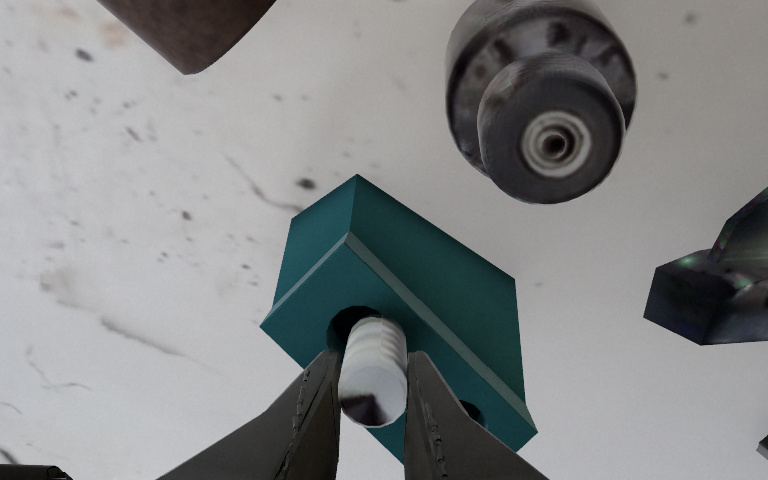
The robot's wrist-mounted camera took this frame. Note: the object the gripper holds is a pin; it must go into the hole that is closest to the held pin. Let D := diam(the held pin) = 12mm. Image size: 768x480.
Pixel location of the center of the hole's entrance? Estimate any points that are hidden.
x=359, y=337

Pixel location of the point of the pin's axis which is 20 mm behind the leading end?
x=375, y=366

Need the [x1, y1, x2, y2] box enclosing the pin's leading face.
[348, 312, 405, 368]

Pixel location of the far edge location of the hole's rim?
x=354, y=369

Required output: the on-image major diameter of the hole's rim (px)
66

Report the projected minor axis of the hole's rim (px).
63

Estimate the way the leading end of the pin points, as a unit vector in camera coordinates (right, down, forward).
[0.01, -0.12, 0.99]

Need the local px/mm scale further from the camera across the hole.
4.6

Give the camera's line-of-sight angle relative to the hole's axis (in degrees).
15

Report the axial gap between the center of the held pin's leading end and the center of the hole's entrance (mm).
1

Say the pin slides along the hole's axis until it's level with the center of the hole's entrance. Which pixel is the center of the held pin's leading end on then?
x=377, y=339

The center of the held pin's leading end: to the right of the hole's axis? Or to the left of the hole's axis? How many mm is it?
4 mm right

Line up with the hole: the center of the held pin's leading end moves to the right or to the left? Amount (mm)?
4 mm left

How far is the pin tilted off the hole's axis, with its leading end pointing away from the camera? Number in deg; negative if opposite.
1

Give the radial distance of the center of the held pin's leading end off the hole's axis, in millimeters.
4

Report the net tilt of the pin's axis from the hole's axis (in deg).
1
